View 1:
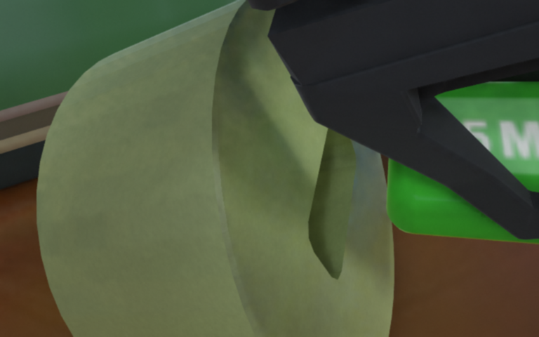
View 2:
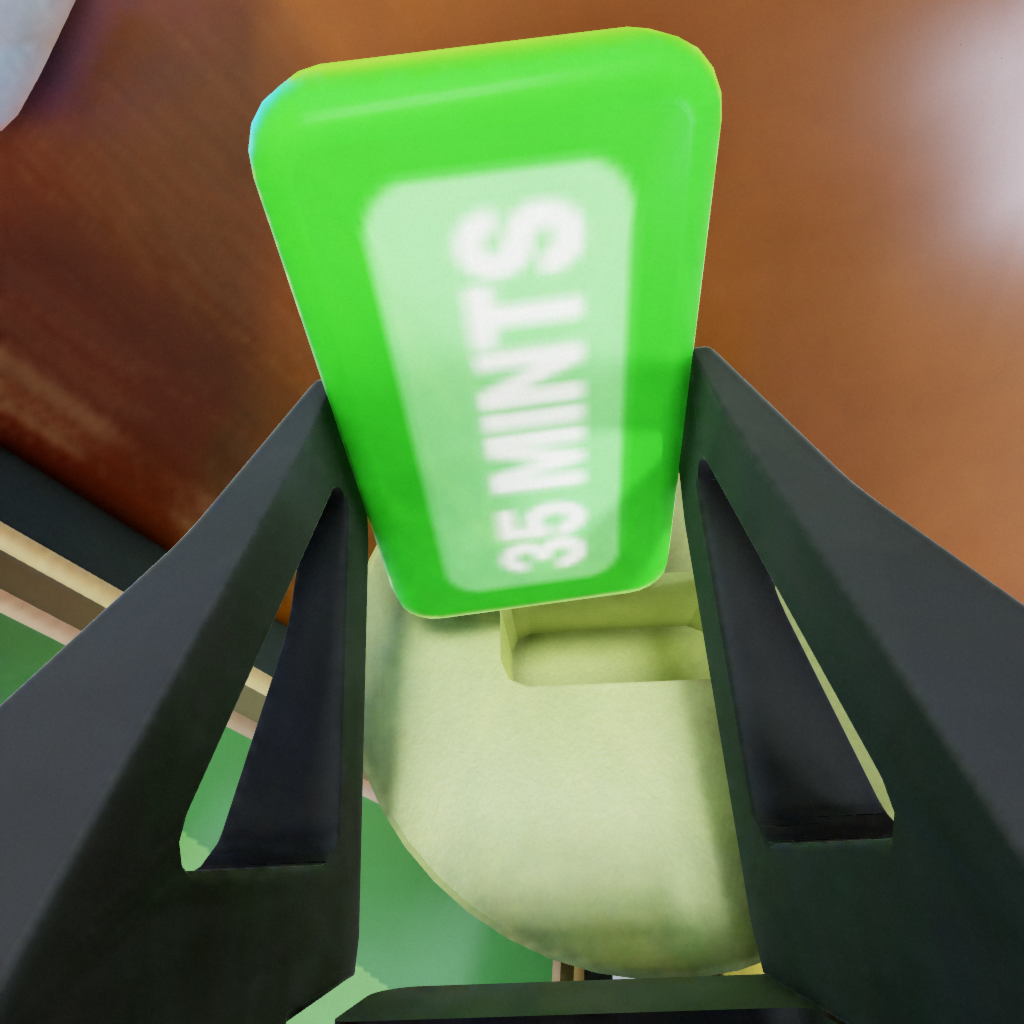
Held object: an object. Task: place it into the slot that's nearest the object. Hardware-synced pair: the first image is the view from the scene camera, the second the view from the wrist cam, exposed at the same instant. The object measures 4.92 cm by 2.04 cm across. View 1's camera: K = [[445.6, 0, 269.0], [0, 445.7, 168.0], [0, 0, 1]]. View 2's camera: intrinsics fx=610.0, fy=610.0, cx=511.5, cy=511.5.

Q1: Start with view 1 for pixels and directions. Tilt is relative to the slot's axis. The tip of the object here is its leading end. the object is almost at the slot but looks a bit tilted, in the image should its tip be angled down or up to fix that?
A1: its tip should be angled down.

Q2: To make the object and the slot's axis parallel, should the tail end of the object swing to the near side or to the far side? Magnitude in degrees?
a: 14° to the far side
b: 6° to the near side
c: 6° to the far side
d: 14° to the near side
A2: d

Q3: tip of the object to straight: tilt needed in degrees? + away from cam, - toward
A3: +14°

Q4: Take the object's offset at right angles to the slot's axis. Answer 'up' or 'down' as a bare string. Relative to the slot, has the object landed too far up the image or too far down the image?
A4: up

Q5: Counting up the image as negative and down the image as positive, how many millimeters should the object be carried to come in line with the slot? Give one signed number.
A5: +7.8 mm

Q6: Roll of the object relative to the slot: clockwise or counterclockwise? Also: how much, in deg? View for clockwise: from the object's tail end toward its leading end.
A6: 6° counterclockwise

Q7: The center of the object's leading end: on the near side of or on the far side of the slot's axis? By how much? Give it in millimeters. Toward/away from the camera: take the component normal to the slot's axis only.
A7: 18.3 mm to the far side
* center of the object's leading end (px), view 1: (388, 152)
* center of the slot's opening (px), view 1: (335, 188)
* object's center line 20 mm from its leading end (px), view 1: (458, 155)
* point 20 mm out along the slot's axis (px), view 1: (405, 177)
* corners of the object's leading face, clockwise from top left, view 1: (392, 85), (386, 192), (385, 226), (390, 122)
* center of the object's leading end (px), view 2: (530, 574)
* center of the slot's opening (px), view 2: (626, 626)
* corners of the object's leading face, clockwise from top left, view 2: (418, 557), (630, 528), (653, 594), (417, 627)
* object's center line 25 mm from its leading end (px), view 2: (519, 472)
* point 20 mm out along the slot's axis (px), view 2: (637, 589)
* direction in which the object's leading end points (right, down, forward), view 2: [0.09, 0.74, 0.67]
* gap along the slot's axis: 12.3 mm
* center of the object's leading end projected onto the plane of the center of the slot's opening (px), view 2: (532, 597)
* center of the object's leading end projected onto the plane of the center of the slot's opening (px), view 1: (351, 160)

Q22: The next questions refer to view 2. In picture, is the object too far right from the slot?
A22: No

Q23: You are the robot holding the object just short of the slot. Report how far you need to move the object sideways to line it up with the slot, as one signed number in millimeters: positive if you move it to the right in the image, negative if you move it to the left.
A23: +19.4 mm

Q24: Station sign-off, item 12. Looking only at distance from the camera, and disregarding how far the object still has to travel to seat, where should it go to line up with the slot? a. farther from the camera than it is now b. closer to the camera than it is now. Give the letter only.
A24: b
